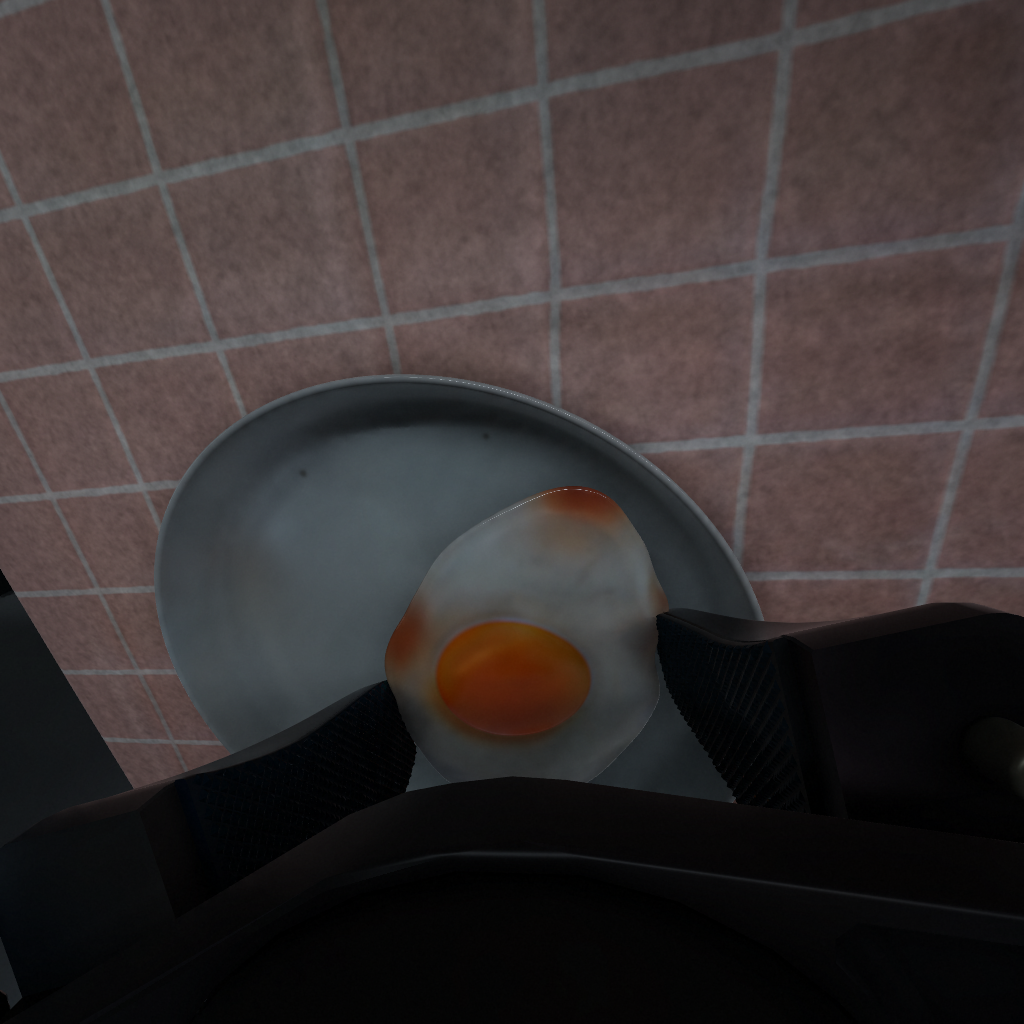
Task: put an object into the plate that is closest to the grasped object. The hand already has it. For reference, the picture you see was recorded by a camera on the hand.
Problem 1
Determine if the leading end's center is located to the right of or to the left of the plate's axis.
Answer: Right
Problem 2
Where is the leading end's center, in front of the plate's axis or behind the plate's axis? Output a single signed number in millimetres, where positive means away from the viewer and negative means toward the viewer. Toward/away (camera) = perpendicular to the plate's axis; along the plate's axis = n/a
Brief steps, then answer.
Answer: Leading end at (529,670), plate at (436,692)
Gap along the axis ≈ 8.6 mm
Pushed straight in, it lands at (534,647)
Its miss has a component of 74.2 px toward the viewer
Scale that way ≈ 2.69 px/mm
Offset = 74.2 / 2.69 = 27.6 mm
So: -27.6
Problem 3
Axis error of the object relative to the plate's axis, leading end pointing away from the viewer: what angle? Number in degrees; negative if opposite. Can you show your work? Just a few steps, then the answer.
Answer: Leading end at (529,670)
10 mm back along its center line: (533,699)
If it were straight, that would be at (523,700)
The difference has a component of 2.6 px toward the viewer
At about 3.22 px/mm, that's 2.6 / 3.22 = 0.8 mm
Its tail end leans asin(0.8 / 10) = 5° that way, so its leading end points away from the viewer
So: +5
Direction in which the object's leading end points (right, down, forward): [-0.05, -0.38, 0.92]
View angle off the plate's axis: 48 degrees
